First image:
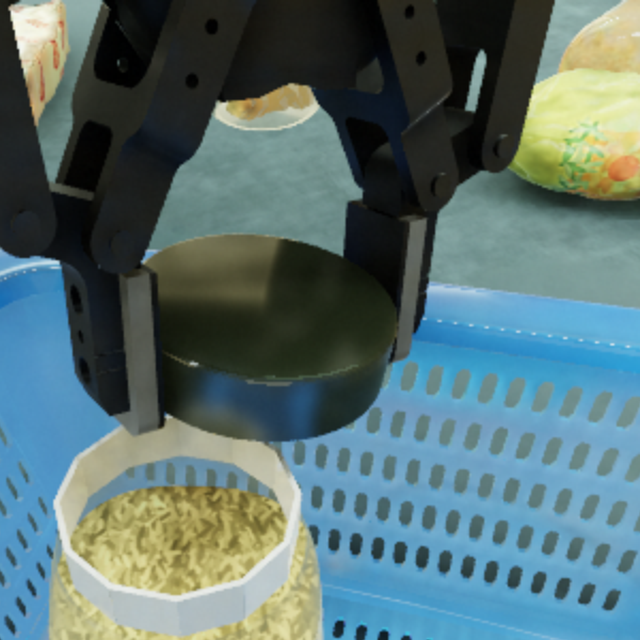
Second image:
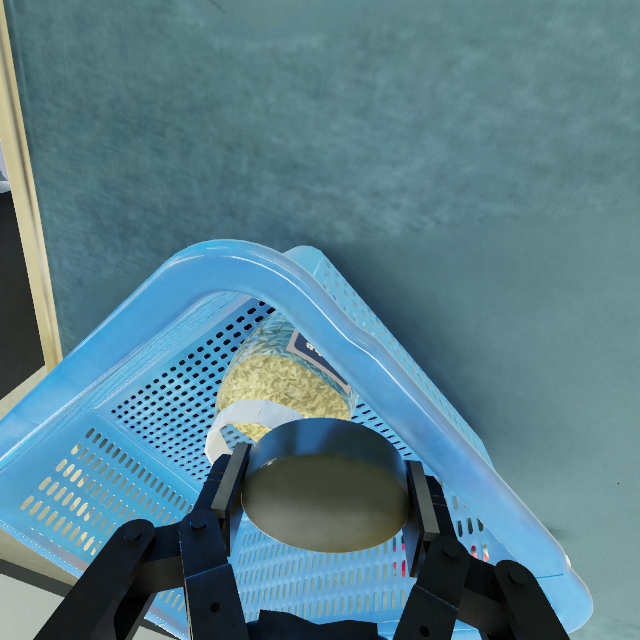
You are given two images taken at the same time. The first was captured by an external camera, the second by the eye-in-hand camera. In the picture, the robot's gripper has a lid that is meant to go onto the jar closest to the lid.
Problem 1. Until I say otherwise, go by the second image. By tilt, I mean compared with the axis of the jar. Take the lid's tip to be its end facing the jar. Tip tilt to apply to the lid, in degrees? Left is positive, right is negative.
-7°

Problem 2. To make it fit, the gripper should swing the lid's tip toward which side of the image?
Right

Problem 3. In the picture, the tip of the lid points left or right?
left

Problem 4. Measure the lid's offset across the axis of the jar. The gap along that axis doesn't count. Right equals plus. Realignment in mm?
-29.5 mm

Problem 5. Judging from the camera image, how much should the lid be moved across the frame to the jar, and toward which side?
29.5 mm toward the left

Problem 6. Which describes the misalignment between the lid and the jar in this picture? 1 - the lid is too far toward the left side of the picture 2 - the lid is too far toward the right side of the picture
2

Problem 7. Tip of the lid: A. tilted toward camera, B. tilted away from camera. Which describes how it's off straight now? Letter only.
B

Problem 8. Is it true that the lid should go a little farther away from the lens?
Yes
